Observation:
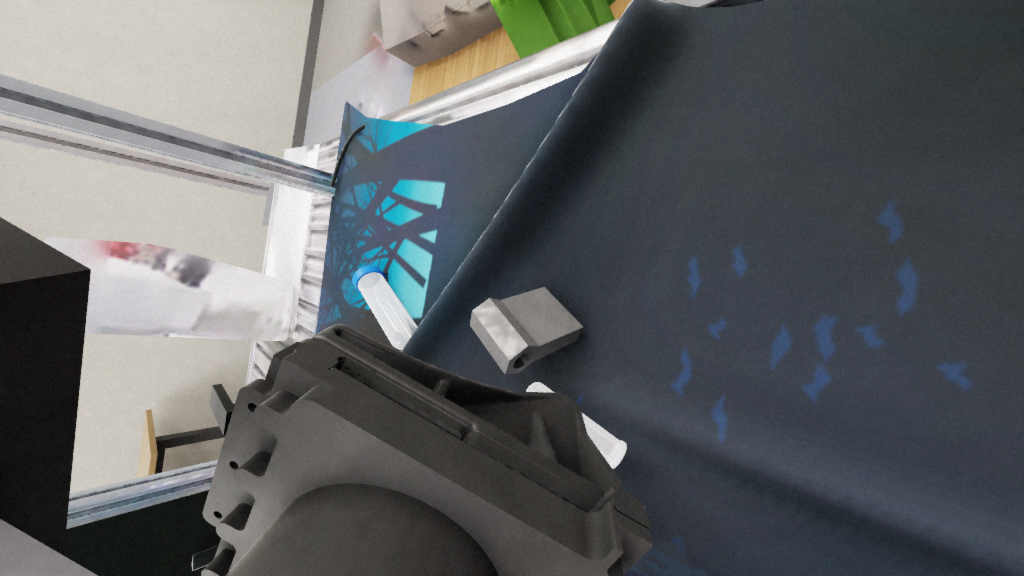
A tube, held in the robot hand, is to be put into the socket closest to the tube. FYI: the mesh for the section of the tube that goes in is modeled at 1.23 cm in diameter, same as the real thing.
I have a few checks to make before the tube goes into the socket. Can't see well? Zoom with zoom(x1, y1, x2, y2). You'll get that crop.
zoom(470, 330, 620, 480)
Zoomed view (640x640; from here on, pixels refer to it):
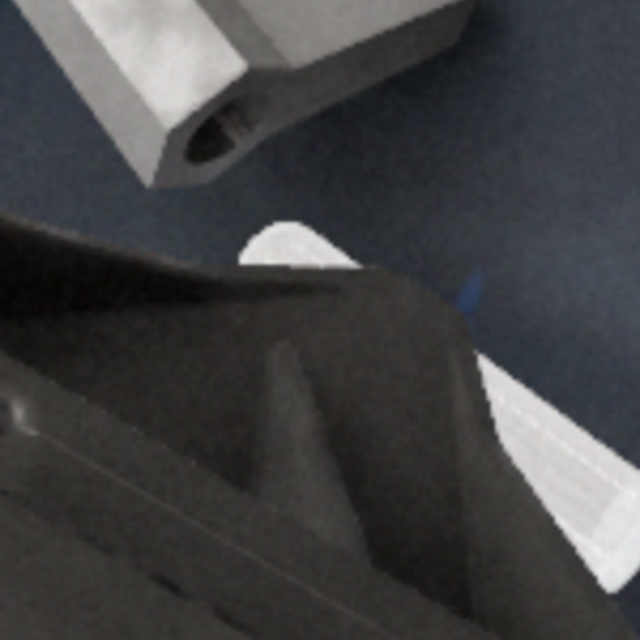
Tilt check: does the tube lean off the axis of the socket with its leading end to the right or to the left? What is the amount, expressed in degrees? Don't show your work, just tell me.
17 degrees left
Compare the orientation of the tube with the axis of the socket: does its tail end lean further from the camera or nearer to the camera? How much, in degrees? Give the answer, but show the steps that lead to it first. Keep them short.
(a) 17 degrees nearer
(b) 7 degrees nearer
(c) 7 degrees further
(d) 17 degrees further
If it were straight, the tube would be seen about 71° from end-on
It's seen about 88° from end-on
Its tail end leans 88 - 71 = 17° further from the camera, so its leading end points nearer to the camera
Answer: d
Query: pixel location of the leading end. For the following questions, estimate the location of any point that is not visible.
(247, 246)
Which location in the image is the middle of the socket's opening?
(226, 129)
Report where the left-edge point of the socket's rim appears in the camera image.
(186, 161)
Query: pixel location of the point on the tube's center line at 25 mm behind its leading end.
(420, 376)
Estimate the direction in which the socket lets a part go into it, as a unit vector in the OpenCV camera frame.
[-0.56, -0.63, 0.55]
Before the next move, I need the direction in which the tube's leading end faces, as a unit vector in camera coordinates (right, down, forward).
[-0.81, -0.54, 0.23]
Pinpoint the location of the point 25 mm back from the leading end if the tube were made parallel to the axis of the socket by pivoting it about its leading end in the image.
(376, 421)
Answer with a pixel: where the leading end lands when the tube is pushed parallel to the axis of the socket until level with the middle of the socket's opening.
(184, 161)
